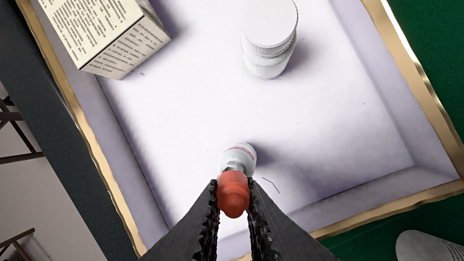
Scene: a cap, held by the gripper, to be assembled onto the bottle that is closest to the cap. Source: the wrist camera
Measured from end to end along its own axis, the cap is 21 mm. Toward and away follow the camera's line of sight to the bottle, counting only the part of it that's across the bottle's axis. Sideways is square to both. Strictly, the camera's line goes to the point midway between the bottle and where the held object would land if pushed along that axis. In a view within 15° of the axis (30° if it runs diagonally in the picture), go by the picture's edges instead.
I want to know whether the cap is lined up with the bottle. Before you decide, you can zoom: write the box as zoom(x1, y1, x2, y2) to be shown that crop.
zoom(180, 150, 280, 250)
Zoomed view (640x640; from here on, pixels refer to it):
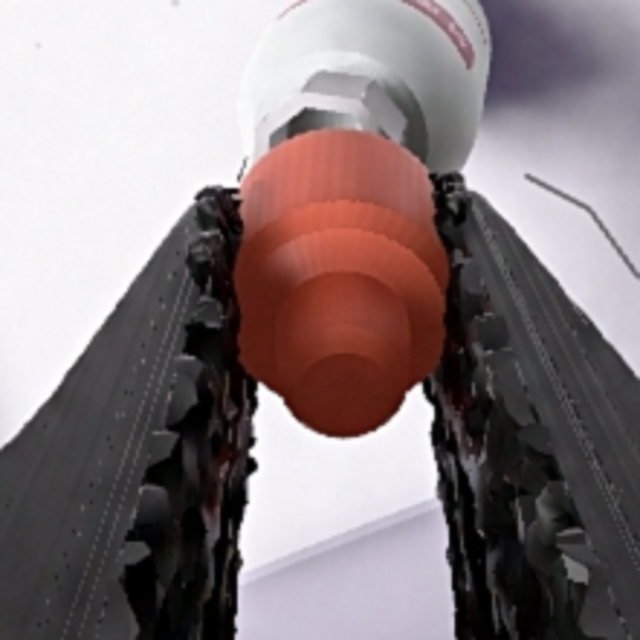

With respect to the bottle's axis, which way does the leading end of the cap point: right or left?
Left

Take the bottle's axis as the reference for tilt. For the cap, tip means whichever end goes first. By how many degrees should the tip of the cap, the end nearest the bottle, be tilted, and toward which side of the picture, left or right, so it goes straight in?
13° to the right

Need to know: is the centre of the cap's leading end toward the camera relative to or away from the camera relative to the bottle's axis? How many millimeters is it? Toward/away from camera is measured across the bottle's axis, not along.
Away, 1.0 mm

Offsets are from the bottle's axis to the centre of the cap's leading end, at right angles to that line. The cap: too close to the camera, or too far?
Too far

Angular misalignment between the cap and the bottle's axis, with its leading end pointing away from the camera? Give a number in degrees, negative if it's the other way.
-4

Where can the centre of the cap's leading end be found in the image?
[338, 229]

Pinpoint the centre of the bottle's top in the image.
[323, 167]

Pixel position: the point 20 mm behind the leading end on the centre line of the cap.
[344, 385]

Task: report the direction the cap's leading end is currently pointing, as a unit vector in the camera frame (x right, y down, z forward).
[-0.02, -0.22, 0.98]

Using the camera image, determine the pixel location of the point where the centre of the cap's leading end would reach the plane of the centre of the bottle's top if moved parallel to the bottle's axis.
[352, 194]

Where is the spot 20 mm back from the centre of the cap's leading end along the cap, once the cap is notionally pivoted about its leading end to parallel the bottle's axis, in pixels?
[291, 339]
